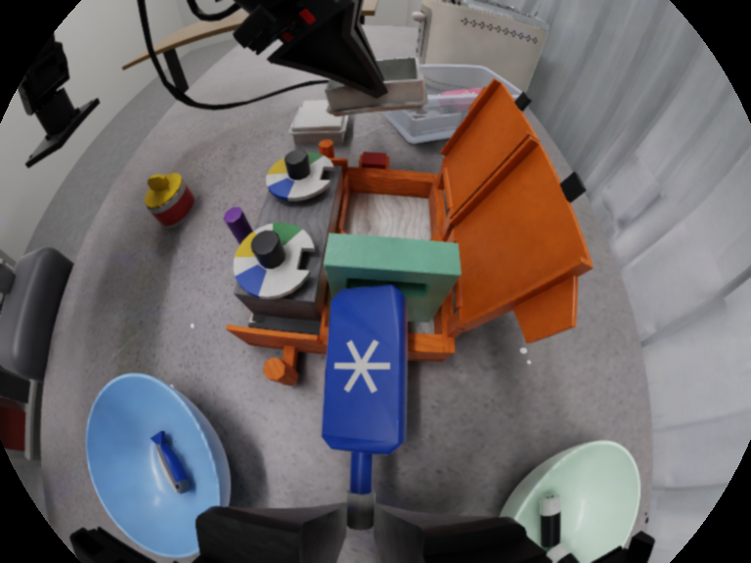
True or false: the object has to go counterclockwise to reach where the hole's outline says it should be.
False.
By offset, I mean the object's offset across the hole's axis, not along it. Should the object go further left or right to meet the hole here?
right
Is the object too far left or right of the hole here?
left
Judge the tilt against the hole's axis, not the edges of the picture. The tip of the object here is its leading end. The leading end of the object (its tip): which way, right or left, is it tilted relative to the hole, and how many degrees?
Left, 2°
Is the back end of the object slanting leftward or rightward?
It slants rightward.
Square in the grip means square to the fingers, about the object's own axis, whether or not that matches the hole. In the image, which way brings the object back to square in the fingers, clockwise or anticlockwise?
clockwise
